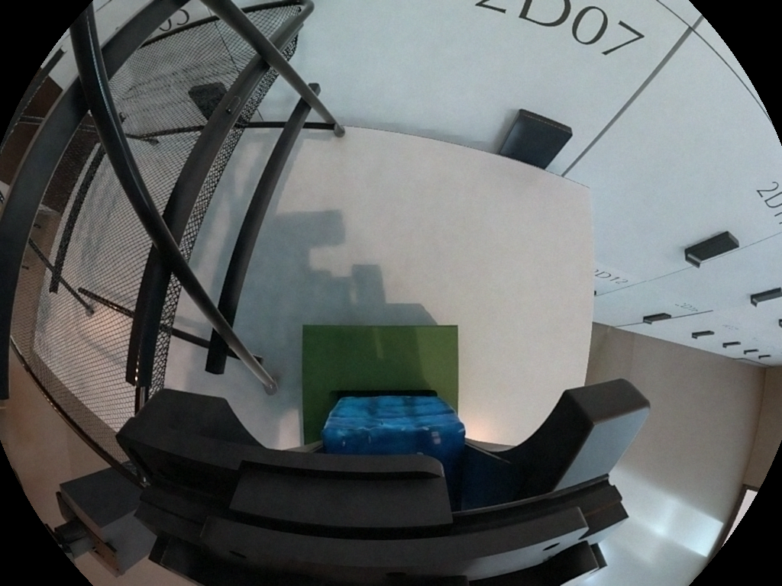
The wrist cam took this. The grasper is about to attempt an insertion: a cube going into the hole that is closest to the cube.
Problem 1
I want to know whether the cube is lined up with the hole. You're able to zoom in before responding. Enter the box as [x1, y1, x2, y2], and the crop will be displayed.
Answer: [270, 350, 490, 570]
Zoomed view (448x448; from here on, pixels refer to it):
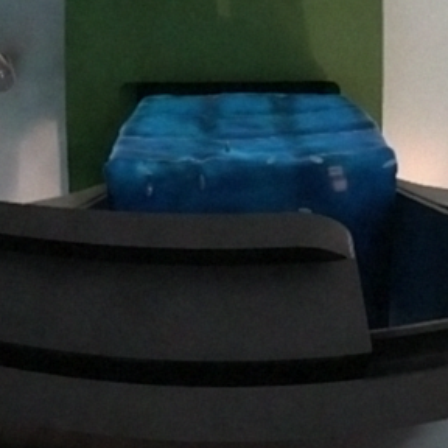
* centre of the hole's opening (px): [229, 181]
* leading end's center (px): [246, 184]
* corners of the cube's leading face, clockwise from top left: [142, 92], [347, 89], [344, 261], [151, 265]
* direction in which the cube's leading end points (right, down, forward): [-0.02, 0.15, 0.99]
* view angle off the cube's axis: 20.6°
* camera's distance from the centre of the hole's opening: 18.7 cm
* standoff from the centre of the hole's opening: 3.4 mm
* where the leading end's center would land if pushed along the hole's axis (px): [246, 181]
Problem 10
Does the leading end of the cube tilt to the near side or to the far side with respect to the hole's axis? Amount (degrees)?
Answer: near side, 1.6°
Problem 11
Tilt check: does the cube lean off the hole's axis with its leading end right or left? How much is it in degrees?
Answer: left, 0.5°
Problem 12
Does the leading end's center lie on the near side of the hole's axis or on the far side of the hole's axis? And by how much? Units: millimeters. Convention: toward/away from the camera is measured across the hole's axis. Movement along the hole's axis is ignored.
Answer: near side, 0.1 mm
